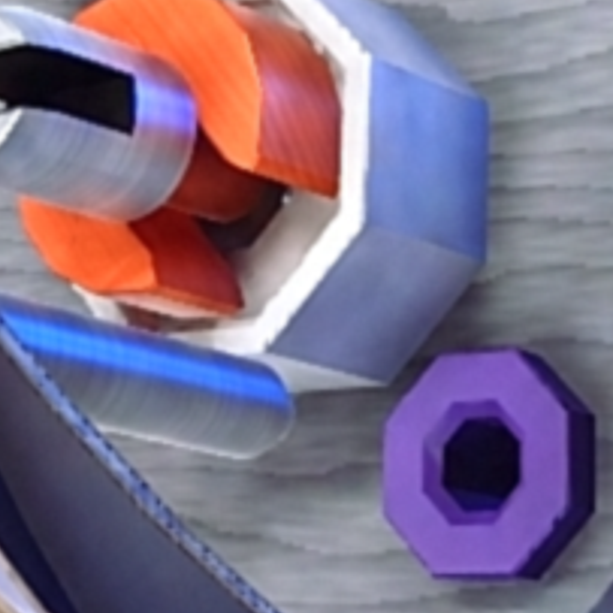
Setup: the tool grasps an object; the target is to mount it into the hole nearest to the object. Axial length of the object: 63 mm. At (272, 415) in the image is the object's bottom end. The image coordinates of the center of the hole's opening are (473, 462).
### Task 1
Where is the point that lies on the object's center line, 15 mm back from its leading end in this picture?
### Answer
(151, 385)

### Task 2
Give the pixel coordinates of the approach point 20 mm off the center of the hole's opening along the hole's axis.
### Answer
(327, 428)

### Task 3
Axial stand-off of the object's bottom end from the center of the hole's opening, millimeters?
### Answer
29.8 mm

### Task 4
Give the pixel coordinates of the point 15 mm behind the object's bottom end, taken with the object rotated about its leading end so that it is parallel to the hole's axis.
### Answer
(139, 384)

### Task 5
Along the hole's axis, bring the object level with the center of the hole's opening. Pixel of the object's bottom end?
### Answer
(496, 467)

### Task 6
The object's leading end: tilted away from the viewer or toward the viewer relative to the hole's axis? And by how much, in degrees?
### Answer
4° away

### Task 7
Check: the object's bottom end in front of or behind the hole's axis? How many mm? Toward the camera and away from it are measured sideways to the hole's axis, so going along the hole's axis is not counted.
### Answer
2.3 mm in front

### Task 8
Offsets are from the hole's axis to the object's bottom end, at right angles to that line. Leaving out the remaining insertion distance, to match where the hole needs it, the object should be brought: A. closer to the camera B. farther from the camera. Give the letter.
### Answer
B
